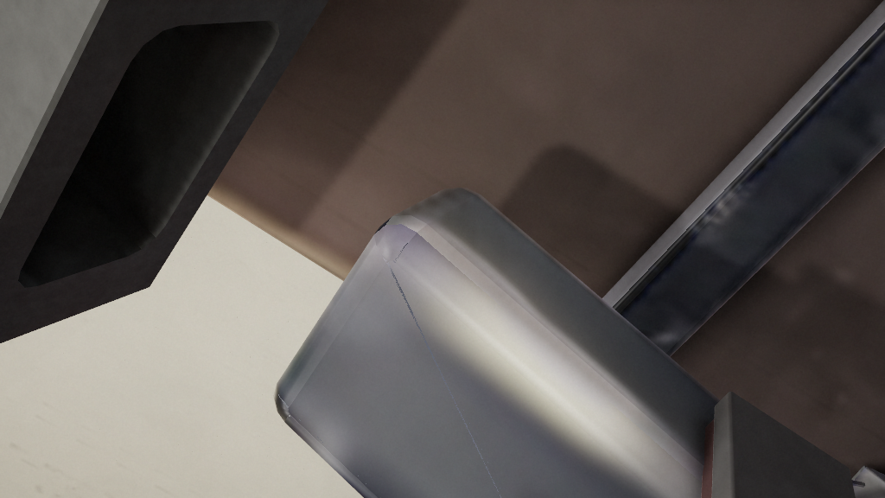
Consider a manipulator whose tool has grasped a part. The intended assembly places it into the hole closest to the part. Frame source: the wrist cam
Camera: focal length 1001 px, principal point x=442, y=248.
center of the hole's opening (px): x=150, y=156
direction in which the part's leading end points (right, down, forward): [-0.74, -0.65, 0.17]
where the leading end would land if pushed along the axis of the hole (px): x=244, y=173
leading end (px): x=356, y=287

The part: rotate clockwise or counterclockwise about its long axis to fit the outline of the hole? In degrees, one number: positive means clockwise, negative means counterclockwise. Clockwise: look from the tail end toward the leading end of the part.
+3

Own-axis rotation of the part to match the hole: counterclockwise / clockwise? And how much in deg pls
3° clockwise
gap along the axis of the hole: 27.0 mm
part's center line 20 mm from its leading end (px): x=449, y=371

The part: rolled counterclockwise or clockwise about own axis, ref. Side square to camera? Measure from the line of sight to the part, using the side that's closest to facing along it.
counterclockwise
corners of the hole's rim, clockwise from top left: x=149, y=27, x=291, y=19, x=151, y=248, x=6, y=296

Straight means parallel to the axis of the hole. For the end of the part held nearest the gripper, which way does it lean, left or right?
right

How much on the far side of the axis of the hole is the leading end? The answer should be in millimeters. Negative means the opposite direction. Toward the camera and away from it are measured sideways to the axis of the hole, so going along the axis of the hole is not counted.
+28.5

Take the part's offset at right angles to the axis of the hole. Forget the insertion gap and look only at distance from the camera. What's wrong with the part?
Too far from the camera.
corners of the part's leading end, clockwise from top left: x=379, y=215, x=452, y=177, x=339, y=343, x=261, y=397
